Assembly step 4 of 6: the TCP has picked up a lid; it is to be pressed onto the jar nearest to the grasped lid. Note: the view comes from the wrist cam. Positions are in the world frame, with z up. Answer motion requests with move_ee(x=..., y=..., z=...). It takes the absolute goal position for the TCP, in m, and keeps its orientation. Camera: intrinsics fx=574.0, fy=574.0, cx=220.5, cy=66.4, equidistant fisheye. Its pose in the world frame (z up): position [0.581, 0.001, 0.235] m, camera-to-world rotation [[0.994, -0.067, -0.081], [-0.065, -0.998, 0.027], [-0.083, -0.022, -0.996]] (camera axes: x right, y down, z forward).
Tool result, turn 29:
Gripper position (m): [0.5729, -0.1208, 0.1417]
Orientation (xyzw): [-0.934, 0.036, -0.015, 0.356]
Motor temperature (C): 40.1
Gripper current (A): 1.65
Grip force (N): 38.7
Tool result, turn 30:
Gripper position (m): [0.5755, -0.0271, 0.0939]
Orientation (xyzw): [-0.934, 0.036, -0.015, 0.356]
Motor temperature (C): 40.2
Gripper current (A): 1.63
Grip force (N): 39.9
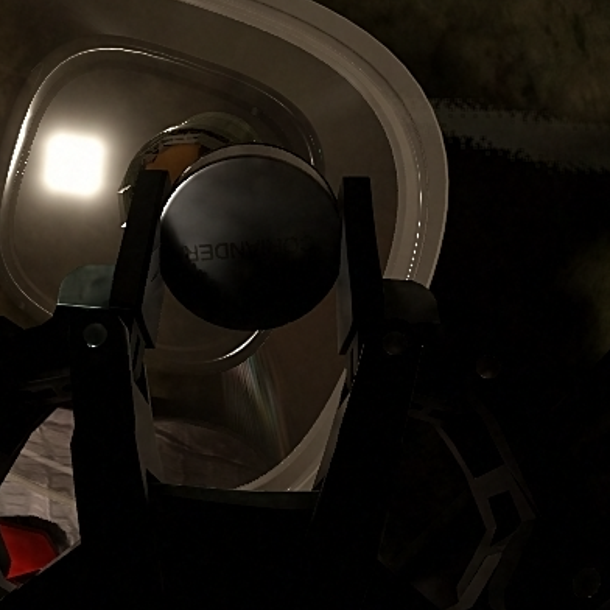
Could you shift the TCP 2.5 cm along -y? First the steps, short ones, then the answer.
Now at [0.5755, -0.0271, 0.0939]
Move by [0.0000, -0.0250, 0.0000]
x: 0.5755 + 0.0000 = 0.5755
y: -0.0271 - 0.0250 = -0.0521
z: 0.0939 + 0.0000 = 0.0939
So: move_ee(x=0.5755, y=-0.0521, z=0.0939)

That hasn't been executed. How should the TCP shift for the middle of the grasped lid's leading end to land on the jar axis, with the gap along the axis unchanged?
move_ee(x=0.5584, y=-0.0223, z=0.0939)
